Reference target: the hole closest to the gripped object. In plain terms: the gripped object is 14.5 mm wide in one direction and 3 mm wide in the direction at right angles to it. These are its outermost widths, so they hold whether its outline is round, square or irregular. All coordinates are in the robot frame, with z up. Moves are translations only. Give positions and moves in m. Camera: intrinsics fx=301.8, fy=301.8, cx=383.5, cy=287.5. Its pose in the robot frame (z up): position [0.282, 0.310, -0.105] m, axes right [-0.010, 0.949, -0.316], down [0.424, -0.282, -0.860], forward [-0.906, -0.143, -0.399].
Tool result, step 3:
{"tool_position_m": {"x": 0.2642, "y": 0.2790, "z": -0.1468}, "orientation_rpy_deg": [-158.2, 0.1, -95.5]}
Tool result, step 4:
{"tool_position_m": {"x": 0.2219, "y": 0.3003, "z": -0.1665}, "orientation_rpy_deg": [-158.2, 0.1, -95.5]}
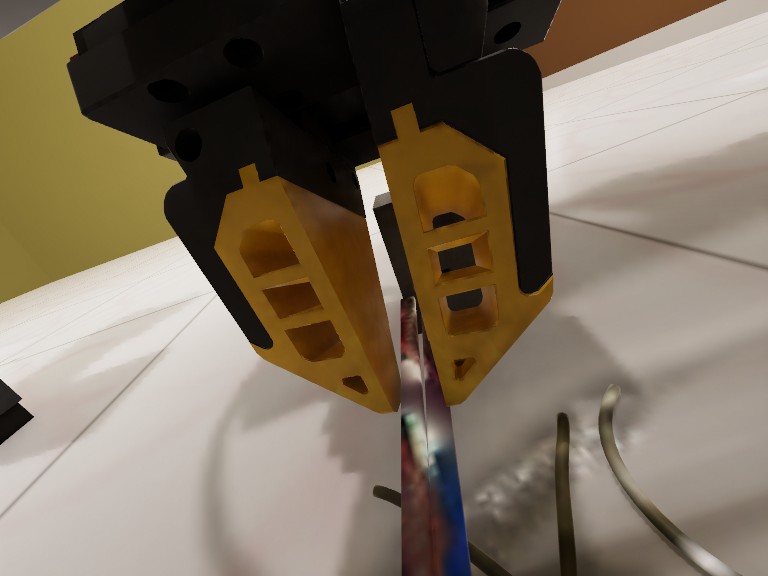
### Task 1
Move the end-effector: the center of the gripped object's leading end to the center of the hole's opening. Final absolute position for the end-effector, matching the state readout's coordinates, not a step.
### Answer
{"x": 0.2107, "y": 0.3085, "z": -0.1663}

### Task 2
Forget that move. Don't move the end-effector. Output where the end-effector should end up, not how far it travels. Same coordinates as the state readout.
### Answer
{"x": 0.2219, "y": 0.3003, "z": -0.1665}
